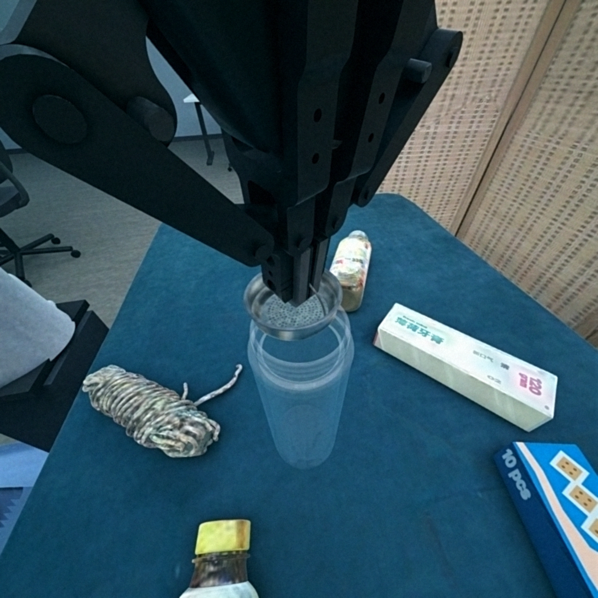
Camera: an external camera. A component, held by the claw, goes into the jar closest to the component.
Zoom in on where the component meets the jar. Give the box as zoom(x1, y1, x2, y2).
zoom(190, 220, 380, 410)
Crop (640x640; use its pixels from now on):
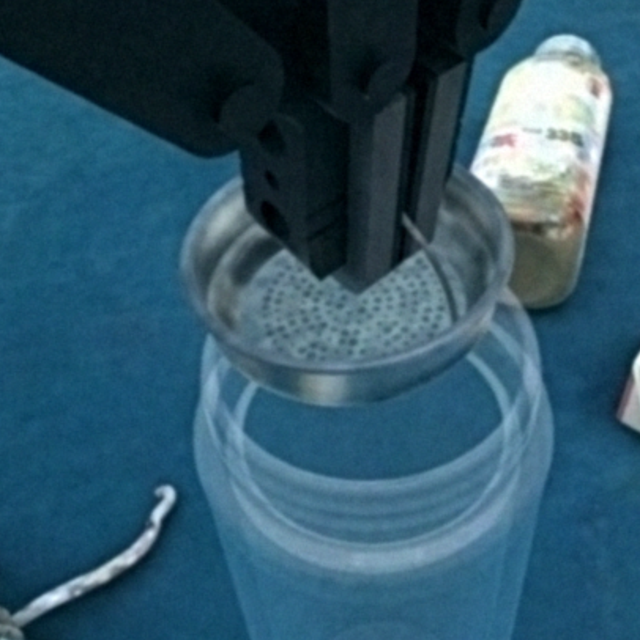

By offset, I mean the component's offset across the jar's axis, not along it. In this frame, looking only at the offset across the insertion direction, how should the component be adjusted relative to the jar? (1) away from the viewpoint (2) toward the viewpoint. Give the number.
2

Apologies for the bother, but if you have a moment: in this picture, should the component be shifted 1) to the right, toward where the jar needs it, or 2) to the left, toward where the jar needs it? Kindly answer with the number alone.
1

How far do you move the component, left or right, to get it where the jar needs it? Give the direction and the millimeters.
2.5 mm right

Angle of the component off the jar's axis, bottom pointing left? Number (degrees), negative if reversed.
-2

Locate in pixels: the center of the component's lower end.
(352, 304)

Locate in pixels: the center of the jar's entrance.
(369, 343)

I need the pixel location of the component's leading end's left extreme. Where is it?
(225, 314)

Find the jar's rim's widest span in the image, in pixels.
310

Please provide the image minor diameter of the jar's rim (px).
233

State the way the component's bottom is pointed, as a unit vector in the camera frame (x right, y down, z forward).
[0.07, 0.71, 0.70]

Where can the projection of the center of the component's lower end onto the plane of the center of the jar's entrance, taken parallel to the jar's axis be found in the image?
(354, 337)
